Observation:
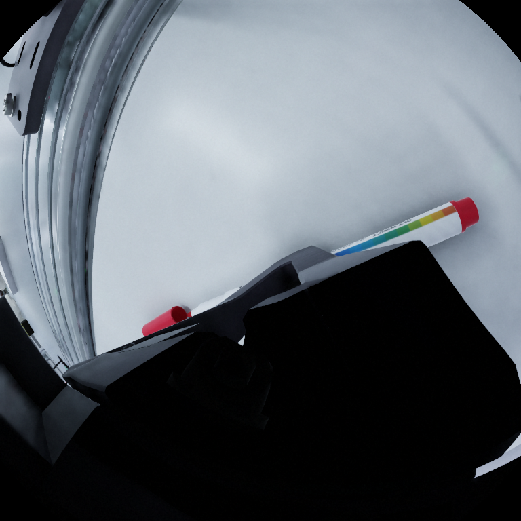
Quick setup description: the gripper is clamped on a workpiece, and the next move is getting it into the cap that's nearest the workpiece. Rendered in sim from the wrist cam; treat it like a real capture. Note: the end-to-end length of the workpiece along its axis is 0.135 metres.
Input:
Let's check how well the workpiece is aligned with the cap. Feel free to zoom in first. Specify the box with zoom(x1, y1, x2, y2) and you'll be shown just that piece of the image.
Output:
zoom(140, 260, 240, 360)
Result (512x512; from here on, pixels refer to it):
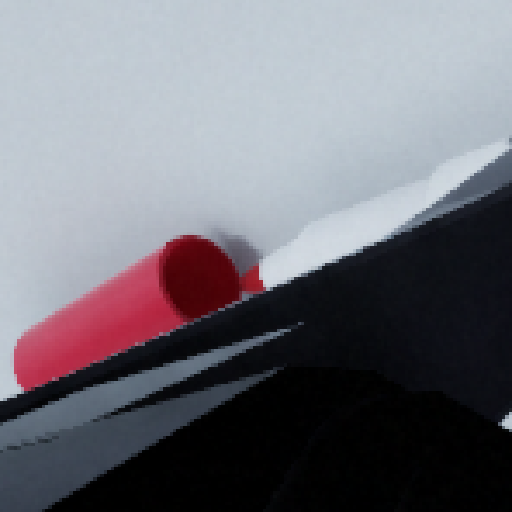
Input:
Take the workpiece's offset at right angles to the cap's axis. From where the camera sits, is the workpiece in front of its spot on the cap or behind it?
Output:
behind
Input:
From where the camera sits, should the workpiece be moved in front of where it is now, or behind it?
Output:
in front
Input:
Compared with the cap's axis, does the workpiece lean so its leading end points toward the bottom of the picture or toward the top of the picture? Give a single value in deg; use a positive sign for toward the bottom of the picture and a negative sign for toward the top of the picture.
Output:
-7
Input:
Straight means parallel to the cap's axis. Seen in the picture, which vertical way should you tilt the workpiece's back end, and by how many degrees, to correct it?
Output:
Up, 7°
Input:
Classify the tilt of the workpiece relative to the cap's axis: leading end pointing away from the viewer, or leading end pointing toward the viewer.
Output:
Away
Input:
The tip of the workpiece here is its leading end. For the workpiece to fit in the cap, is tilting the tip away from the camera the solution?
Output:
No
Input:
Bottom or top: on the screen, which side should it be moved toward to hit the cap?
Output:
top
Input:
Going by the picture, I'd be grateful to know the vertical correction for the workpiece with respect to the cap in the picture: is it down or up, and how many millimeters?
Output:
Up, 2.5 mm
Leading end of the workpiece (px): [241, 285]
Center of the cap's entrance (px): [201, 281]
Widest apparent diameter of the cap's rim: 88 px
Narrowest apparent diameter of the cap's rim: 68 px
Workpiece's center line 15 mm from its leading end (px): [325, 259]
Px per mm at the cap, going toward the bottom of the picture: 9.4
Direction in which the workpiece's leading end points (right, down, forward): [-0.78, 0.34, 0.53]
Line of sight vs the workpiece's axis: 36°
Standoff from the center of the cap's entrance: 0.9 mm
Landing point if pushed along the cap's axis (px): [237, 287]
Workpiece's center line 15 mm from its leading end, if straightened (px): [322, 240]
